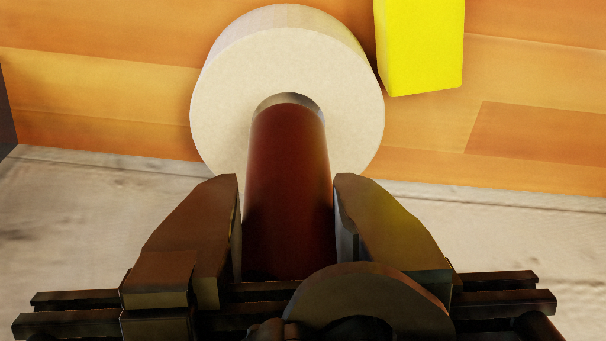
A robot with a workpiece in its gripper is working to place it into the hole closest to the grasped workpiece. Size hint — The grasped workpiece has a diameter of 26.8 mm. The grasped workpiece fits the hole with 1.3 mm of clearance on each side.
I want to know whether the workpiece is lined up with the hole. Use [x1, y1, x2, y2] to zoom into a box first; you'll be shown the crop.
[80, 0, 400, 320]
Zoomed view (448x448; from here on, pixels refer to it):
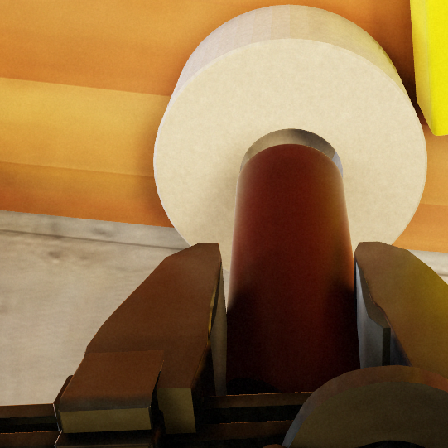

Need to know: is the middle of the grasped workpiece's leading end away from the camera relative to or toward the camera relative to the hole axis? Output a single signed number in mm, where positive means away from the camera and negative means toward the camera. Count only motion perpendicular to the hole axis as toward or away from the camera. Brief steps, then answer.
Leading end at (290, 187), hole at (291, 176)
Gap along the axis ≈ 19.6 mm
Pushed straight in, it lands at (289, 154)
Its miss has a component of 22.7 px toward the camera
Scale that way ≈ 3.21 px/mm
Offset = 22.7 / 3.21 = 7.1 mm
Final answer: -7.1

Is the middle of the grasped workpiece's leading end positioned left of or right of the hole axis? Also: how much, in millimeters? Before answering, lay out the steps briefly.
Leading end at (290, 187), hole at (291, 176)
Gap along the axis ≈ 19.6 mm
Pushed straight in, it lands at (289, 154)
Its miss has a component of 1.5 px left
Scale that way ≈ 3.56 px/mm
Offset = 1.5 / 3.56 = 0.4 mm
Final answer: Left, 0.4 mm

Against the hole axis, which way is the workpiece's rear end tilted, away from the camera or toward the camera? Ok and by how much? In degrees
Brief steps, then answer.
If it were straight, the workpiece would be seen about 28° from end-on
It's seen about 37° from end-on
Its rear end leans 37 - 28 = 9° away from the camera, so its leading end points toward the camera
Final answer: Away, 9°

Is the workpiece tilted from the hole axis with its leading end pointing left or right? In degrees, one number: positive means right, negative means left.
0

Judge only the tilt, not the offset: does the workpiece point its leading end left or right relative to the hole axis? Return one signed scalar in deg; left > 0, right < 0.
0
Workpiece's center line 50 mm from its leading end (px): (294, 342)
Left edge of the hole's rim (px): (239, 177)
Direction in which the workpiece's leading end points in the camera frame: [-0.04, -0.66, 0.75]
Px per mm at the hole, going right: 3.5
